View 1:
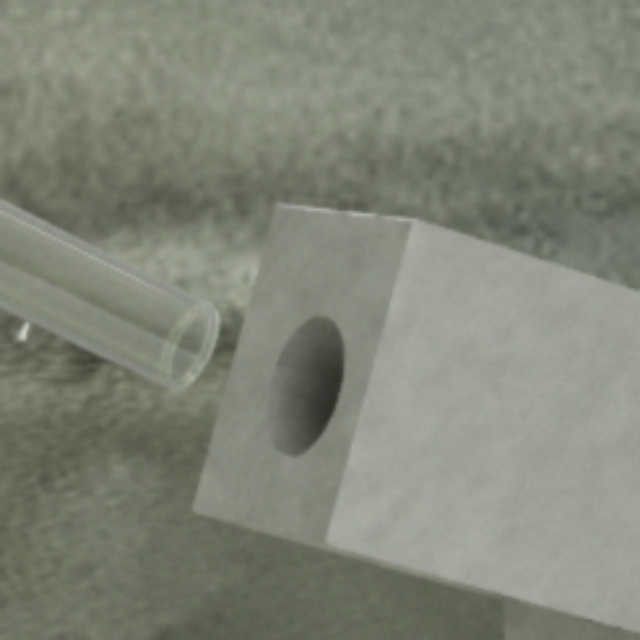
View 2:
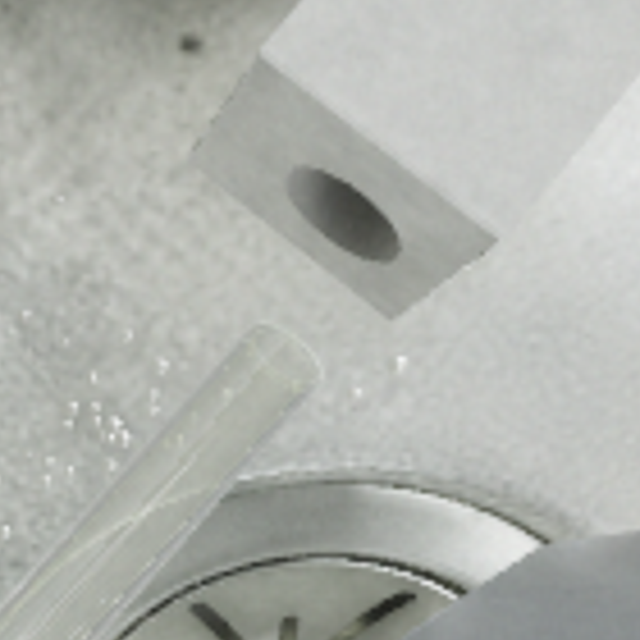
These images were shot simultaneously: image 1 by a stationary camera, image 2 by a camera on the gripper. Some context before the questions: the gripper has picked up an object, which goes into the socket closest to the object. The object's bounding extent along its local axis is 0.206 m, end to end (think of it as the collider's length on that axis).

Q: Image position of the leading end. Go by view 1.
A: (193, 348)
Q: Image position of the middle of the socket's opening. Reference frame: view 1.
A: (305, 386)
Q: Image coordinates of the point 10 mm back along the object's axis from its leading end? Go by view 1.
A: (114, 309)
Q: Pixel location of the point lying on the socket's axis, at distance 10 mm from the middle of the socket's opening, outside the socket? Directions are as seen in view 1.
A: (226, 362)
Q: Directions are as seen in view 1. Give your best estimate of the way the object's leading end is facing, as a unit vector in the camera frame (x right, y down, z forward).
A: [0.80, 0.40, 0.44]
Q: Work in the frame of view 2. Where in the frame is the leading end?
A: (285, 354)
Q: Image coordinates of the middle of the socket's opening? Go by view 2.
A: (341, 215)
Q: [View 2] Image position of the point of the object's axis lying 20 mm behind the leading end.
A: (174, 479)
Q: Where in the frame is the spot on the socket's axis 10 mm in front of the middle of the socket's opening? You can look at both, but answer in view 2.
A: (287, 281)
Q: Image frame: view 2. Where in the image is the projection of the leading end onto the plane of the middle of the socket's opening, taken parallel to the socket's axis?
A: (378, 242)
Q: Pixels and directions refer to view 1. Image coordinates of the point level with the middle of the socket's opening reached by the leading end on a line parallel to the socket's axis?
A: (328, 389)
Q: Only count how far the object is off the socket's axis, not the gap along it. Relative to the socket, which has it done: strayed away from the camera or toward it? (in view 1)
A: toward
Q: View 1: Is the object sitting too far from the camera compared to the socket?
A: No
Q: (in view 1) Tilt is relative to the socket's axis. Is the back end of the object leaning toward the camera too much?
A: No
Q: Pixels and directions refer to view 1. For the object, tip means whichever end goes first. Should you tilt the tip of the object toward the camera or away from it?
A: away
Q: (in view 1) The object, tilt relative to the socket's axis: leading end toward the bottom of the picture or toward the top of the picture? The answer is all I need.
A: down
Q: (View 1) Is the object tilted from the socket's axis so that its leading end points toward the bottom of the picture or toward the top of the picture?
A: down
